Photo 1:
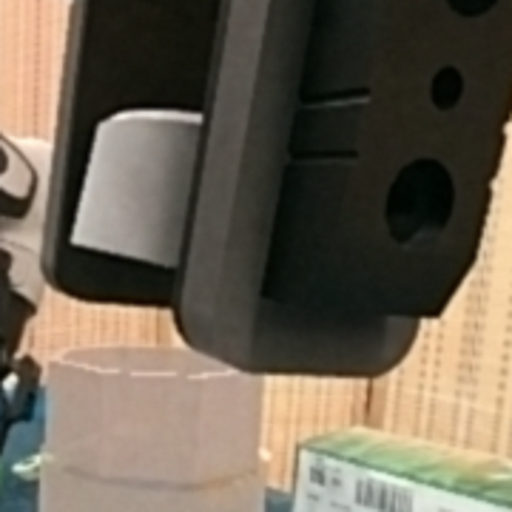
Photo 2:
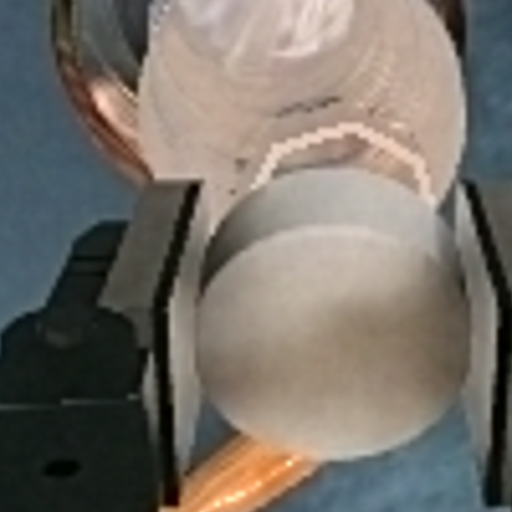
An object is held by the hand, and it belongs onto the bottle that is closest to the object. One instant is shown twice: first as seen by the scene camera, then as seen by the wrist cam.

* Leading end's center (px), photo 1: (201, 273)
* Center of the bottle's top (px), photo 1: (153, 358)
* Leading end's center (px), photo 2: (332, 285)
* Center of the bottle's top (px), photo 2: (340, 220)
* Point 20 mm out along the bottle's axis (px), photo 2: (359, 277)
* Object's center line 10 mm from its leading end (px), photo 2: (332, 333)
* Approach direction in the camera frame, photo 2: [-0.08, -0.36, 0.93]
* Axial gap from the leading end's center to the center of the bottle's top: 9.8 mm
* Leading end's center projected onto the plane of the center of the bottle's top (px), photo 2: (324, 257)
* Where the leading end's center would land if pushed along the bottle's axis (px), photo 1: (197, 359)

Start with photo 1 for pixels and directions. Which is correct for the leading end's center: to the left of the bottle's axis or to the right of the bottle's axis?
Right

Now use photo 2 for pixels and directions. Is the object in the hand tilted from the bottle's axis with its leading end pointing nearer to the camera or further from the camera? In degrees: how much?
Nearer, 9°

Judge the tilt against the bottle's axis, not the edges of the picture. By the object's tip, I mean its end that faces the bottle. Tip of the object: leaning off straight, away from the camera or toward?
Toward
